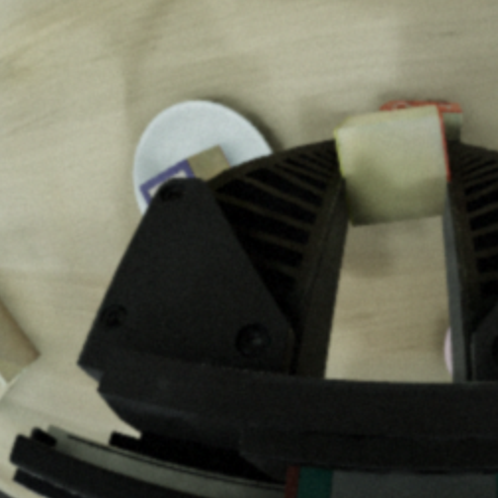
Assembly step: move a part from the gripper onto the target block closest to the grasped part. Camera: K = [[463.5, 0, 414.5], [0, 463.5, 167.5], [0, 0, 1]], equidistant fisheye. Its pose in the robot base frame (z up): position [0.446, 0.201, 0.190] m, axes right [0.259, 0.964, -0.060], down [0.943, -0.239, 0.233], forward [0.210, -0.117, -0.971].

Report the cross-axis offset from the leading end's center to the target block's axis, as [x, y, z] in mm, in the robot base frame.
[2.9, 6.0, 0.0]

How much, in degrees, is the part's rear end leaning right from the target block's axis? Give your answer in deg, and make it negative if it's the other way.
3.2

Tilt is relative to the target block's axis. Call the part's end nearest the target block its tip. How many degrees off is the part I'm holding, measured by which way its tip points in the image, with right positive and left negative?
-3.2°

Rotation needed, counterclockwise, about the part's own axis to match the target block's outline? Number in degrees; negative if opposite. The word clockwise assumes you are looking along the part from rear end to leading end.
-9.1

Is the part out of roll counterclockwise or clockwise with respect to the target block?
Counterclockwise

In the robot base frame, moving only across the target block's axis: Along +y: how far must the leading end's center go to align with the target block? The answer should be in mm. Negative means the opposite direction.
6.0

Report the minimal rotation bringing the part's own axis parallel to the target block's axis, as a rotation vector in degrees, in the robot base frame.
[3, -1, 0]

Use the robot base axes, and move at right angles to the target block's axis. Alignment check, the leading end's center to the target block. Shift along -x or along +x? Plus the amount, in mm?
2.9 mm +x

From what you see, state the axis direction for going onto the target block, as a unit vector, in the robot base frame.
[0.00, 0.00, -1.00]

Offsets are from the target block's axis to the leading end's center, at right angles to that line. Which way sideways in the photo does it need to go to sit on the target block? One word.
right

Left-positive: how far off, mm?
6.6 mm

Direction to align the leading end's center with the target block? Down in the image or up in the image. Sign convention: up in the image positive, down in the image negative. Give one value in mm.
-1.2

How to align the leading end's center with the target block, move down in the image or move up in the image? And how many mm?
1.2 mm down

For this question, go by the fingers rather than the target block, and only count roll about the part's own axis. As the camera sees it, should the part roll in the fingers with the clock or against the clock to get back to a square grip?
with the clock

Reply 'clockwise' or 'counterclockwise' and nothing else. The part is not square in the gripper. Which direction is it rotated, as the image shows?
counterclockwise
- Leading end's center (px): (399, 152)
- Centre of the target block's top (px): (419, 151)
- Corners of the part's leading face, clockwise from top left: (348, 116), (437, 103), (448, 186), (362, 198)
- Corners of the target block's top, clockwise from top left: (378, 107), (462, 110), (458, 194), (378, 191)
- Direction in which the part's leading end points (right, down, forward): [0.00, -0.23, 0.97]
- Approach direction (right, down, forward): [0.06, -0.23, 0.97]
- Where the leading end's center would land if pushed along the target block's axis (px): (400, 147)
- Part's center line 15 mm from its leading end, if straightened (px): (394, 161)
